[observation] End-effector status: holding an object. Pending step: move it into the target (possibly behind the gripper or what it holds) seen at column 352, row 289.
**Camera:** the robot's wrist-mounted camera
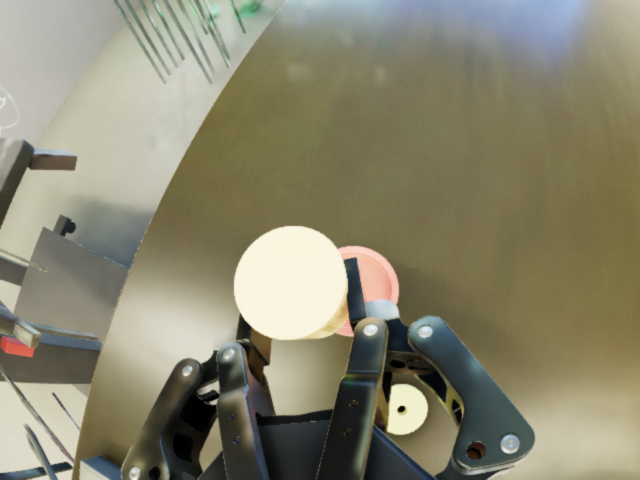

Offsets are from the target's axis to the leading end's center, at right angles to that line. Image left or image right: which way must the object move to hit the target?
Image right
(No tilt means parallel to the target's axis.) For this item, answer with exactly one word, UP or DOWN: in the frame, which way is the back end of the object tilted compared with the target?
UP
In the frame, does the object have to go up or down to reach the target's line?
It has to go up in the frame.
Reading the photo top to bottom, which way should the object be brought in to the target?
Toward the top
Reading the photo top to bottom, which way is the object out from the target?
Toward the bottom
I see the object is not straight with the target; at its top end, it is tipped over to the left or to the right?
It is tipped to the left.
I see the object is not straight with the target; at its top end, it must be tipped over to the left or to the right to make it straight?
It must be tipped to the right.
